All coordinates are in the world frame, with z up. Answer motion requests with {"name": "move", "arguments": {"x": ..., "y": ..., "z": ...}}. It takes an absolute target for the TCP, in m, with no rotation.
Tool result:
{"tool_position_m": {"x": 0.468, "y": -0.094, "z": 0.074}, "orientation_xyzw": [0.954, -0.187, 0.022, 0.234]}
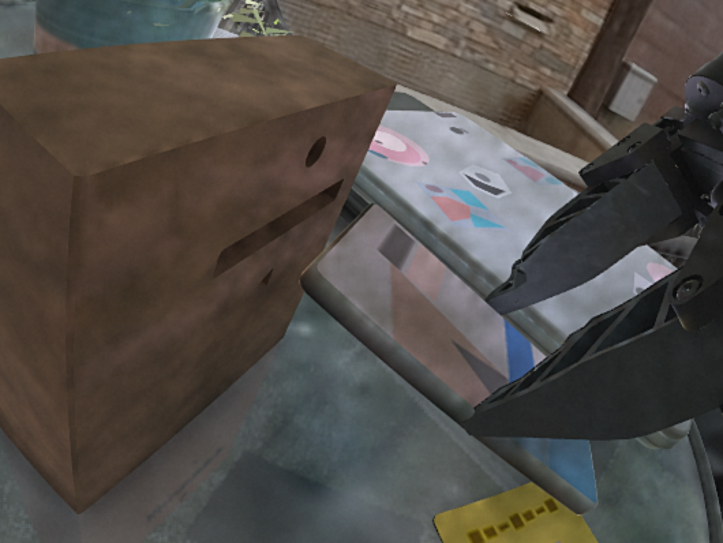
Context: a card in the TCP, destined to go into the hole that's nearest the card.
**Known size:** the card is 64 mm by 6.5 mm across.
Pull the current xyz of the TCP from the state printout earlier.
{"x": 0.468, "y": -0.094, "z": 0.074}
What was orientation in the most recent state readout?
[0.954, -0.187, 0.022, 0.234]
